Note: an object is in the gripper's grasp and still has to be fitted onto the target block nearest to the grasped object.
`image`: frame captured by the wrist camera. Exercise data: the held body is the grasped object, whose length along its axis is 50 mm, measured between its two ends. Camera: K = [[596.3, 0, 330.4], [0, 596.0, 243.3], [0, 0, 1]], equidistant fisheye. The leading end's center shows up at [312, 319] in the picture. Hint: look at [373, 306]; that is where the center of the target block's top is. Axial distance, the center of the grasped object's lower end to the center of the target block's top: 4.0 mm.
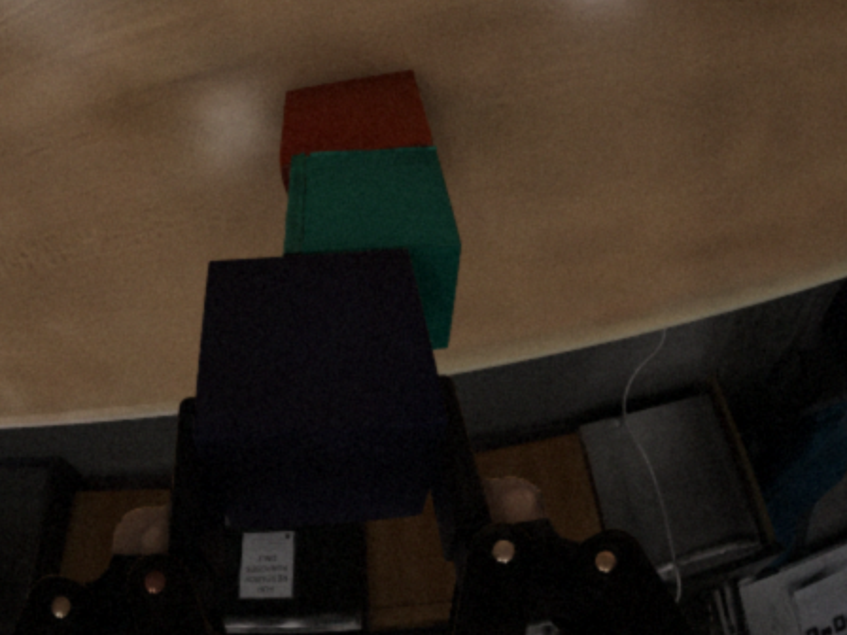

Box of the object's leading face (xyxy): [208, 247, 408, 376]
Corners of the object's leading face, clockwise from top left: [208, 259], [408, 247], [396, 366], [235, 376]
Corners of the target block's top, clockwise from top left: [281, 253], [462, 243], [449, 350], [300, 358]
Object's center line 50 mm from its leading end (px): [323, 486]
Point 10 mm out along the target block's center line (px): [376, 334]
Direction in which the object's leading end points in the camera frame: [-0.07, -0.67, 0.74]
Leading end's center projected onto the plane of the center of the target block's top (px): [312, 308]
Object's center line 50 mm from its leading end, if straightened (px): [310, 487]
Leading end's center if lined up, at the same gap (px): [374, 317]
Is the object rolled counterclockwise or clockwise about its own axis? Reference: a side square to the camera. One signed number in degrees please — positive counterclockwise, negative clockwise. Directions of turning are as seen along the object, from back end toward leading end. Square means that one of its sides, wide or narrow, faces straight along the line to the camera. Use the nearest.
0
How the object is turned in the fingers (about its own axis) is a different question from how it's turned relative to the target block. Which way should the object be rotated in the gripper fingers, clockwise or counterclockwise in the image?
Counterclockwise
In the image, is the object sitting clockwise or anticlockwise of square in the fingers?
clockwise
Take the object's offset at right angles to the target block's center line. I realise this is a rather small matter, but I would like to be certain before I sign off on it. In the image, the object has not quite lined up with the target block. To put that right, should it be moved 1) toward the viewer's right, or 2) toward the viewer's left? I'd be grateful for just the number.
1
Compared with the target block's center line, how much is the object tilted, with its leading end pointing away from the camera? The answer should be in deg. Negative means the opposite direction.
1
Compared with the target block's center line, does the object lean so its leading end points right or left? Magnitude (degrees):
Left, 3°
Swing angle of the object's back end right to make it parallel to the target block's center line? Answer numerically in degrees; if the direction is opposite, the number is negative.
-3
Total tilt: 3°
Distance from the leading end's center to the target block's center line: 17 mm
